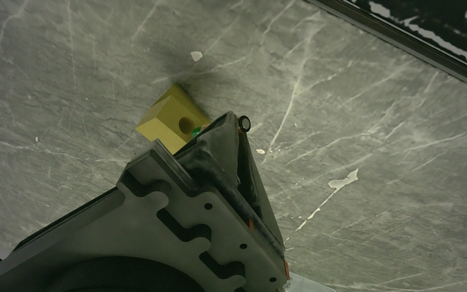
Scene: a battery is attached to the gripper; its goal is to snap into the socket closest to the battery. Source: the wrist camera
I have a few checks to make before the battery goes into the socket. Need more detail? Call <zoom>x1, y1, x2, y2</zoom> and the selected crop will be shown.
<zoom>140, 90, 240, 190</zoom>
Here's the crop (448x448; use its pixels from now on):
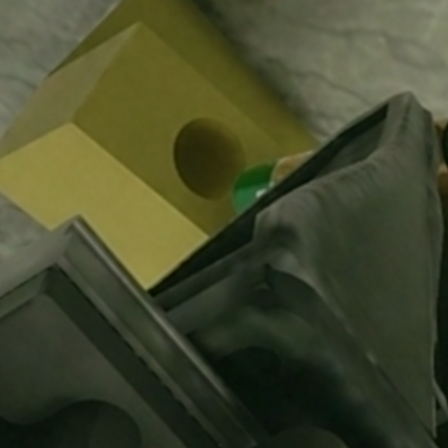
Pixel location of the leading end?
(252, 200)
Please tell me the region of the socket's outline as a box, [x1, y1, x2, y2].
[173, 117, 246, 200]
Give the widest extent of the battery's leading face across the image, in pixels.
66 px
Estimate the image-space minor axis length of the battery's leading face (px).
49 px
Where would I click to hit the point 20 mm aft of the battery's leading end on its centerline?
(344, 179)
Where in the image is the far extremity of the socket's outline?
(242, 147)
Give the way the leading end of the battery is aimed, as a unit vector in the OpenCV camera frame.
[-0.74, 0.12, 0.66]
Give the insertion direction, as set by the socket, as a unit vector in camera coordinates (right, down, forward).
[-0.64, 0.16, 0.75]
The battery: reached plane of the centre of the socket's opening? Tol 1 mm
No
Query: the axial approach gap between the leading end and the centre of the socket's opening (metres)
0.008 m
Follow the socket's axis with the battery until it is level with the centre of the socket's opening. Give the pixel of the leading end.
(225, 210)
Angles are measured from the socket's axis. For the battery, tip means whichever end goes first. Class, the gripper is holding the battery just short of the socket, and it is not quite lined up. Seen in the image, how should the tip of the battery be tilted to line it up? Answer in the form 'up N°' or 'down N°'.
down 4.7°
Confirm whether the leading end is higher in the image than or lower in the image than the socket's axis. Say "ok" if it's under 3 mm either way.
Lower
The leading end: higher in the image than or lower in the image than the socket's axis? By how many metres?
Lower, 0.008 m
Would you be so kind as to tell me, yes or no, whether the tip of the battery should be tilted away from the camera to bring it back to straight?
Yes
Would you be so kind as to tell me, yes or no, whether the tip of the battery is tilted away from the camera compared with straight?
No
